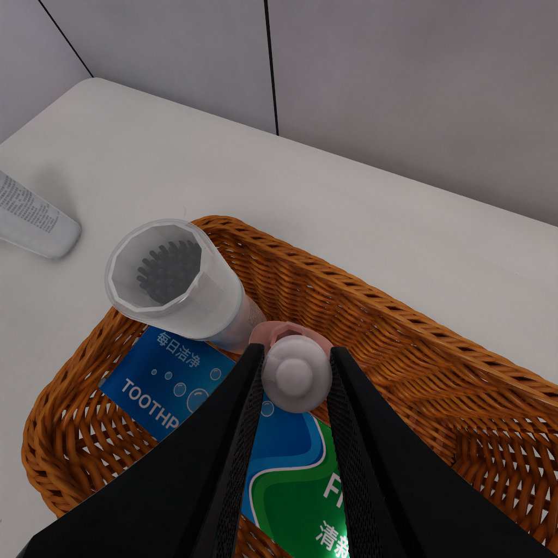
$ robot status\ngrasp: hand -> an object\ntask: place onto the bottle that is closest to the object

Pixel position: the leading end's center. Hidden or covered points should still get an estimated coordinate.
[296, 366]
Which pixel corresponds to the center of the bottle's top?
[289, 343]
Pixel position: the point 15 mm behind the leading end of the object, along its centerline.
[296, 376]
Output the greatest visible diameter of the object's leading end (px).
64 px
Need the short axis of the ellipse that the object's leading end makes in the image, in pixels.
61 px
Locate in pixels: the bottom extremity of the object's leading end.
[297, 398]
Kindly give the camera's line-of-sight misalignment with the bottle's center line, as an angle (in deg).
7°
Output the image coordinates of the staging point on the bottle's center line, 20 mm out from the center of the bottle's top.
[287, 337]
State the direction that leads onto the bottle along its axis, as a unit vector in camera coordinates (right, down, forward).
[0.09, 0.37, 0.93]
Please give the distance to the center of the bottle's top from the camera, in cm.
10.9 cm
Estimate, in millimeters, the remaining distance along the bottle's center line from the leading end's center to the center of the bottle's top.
Hard to tell from nearly end-on: roughly 1 to 13 mm. A look from the side would help.
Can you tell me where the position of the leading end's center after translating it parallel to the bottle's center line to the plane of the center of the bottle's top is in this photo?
[296, 366]
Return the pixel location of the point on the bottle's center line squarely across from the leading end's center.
[288, 342]
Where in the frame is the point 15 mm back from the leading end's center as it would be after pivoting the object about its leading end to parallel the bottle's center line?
[295, 365]
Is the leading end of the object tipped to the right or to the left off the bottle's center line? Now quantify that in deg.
Left, 1°
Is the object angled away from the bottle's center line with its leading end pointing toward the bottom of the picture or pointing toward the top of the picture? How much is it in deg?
Up, 14°
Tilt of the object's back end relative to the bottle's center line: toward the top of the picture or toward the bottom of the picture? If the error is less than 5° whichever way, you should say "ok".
Down
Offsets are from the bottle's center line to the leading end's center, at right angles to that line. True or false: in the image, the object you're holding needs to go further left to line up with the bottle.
True
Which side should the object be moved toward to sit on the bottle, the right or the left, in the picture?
left
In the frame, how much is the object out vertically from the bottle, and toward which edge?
9 mm, toward the bottom edge
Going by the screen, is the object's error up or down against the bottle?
The error is down on the screen.
